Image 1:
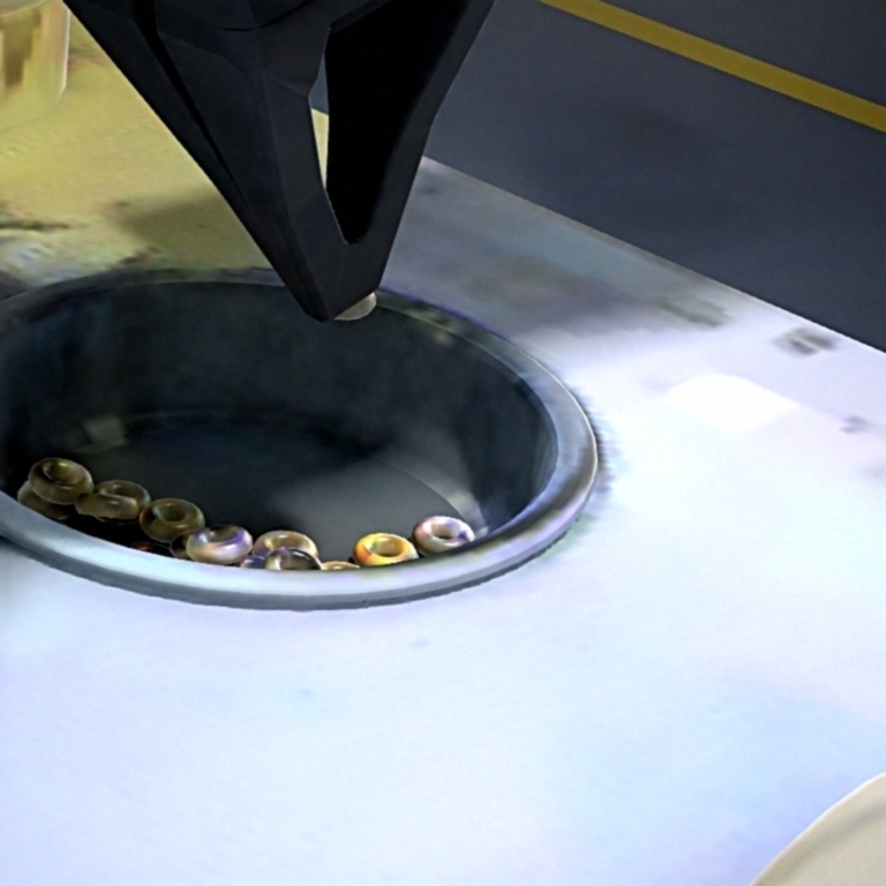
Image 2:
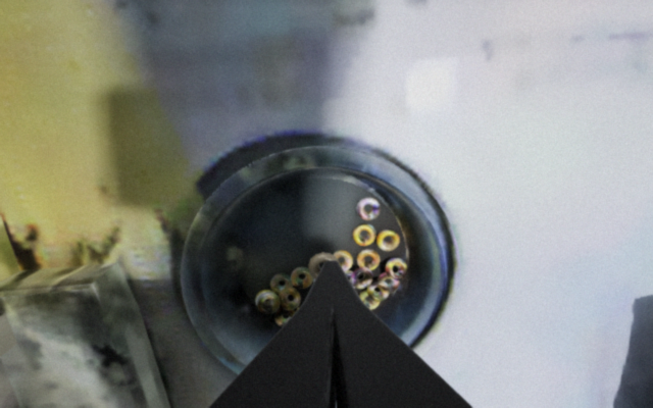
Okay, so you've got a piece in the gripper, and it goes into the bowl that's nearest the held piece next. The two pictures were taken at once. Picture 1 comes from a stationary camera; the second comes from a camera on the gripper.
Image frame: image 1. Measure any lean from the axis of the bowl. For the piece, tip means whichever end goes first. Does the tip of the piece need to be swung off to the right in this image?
No.

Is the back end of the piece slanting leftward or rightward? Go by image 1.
It slants leftward.

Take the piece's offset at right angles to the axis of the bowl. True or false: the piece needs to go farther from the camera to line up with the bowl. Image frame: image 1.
False

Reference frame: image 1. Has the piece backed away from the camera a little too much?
Yes

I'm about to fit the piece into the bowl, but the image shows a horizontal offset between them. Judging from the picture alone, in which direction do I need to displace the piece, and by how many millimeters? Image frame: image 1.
Left, 13 mm.

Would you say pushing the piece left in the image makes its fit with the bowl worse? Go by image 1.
No

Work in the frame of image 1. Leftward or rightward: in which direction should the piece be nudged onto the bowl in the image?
Leftward
